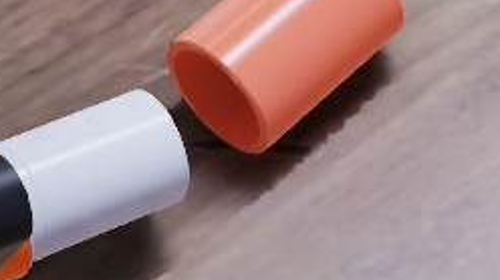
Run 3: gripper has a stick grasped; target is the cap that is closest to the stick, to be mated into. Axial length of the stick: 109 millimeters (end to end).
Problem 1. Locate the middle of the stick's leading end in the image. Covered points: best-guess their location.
(157,145)

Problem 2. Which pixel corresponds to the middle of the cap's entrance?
(216,98)

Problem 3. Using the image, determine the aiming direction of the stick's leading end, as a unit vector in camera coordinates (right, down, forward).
[0.84, -0.33, 0.44]

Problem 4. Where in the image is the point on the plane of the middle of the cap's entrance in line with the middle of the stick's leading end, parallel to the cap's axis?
(219,92)

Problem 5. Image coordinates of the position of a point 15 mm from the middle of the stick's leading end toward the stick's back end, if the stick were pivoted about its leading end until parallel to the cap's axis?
(94,199)

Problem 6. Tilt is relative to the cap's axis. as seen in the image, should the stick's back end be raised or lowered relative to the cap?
it should be lowered.

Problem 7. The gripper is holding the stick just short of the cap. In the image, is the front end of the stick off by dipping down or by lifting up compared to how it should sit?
down

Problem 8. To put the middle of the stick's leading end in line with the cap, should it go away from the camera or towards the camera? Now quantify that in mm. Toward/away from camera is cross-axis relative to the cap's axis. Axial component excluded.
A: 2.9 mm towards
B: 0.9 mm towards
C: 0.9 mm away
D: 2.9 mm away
D

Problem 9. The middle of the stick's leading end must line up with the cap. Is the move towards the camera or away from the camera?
Away

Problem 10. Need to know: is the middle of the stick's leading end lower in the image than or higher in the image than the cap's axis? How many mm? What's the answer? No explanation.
0.4 mm higher

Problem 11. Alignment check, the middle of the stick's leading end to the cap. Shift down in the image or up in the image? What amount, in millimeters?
0.4 mm down
